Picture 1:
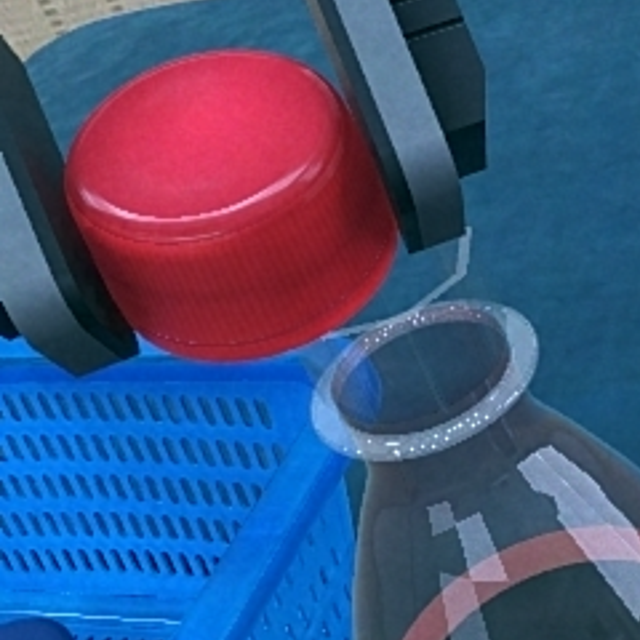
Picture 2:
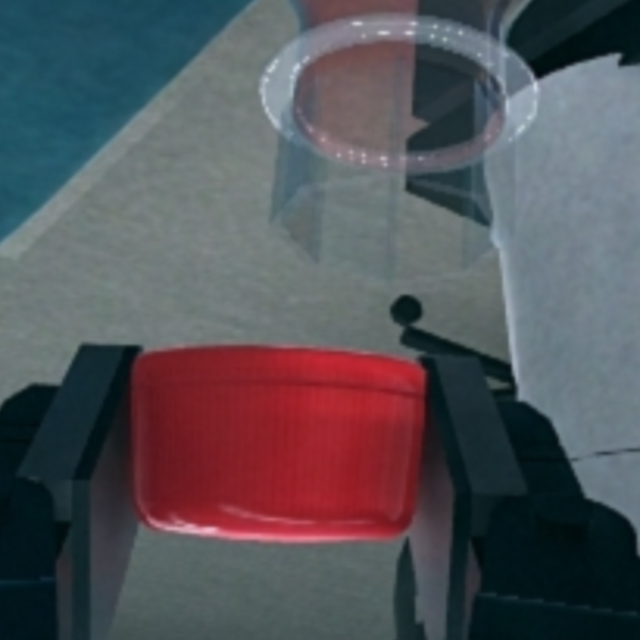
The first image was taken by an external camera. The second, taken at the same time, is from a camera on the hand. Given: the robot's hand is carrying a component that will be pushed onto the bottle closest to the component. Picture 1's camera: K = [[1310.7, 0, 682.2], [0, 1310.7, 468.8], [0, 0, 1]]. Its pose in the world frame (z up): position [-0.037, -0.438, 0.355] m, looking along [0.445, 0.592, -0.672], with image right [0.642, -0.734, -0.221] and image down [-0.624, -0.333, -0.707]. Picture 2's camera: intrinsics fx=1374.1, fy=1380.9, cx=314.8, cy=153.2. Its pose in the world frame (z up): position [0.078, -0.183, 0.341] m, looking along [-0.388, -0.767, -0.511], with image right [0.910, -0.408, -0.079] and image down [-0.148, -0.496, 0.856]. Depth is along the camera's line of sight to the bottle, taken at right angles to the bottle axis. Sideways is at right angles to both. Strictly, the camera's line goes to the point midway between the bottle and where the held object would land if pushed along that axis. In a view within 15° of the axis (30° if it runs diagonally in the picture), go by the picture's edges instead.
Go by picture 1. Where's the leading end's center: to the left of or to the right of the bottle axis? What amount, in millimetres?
Left, 11 mm
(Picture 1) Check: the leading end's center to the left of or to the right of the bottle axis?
Left
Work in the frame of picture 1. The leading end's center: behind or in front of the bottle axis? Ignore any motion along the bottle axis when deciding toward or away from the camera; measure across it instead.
In front
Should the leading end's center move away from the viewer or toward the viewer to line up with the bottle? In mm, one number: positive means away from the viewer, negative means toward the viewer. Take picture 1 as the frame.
8
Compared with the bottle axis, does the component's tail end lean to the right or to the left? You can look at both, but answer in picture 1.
Right
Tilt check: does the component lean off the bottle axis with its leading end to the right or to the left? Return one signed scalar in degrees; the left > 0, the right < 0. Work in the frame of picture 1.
2
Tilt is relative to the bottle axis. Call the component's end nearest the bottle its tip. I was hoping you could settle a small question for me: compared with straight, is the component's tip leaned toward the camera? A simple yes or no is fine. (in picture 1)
No
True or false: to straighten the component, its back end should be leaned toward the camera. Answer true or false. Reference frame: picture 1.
false
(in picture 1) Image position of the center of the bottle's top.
(375, 272)
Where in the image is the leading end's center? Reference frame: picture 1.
(259, 254)
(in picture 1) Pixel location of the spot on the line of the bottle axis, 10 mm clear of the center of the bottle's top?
(344, 204)
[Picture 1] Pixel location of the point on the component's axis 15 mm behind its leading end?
(210, 154)
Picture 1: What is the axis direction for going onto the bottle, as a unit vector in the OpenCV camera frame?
[0.22, 0.71, 0.67]
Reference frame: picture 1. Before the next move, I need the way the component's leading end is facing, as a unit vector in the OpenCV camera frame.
[0.07, 0.55, 0.83]
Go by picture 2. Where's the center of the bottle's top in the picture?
(391, 233)
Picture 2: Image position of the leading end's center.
(280, 364)
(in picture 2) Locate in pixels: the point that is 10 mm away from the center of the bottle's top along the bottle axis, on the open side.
(386, 318)
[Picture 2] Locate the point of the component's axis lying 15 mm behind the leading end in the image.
(274, 507)
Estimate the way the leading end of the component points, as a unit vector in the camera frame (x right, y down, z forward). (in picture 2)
[0.03, -0.96, 0.27]
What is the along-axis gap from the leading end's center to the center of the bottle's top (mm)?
13 mm
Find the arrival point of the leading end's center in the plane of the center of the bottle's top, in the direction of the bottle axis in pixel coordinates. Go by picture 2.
(290, 259)
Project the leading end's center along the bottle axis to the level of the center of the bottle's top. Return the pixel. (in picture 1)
(305, 341)
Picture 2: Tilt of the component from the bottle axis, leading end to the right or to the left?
Left
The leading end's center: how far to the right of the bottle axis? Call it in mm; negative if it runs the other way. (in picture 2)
-11
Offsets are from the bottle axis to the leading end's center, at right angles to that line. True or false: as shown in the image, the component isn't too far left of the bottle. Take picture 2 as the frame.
False
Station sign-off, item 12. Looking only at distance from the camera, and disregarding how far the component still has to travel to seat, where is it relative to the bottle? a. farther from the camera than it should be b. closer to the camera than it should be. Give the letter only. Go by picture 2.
a
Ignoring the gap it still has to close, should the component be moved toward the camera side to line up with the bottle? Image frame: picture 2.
Yes
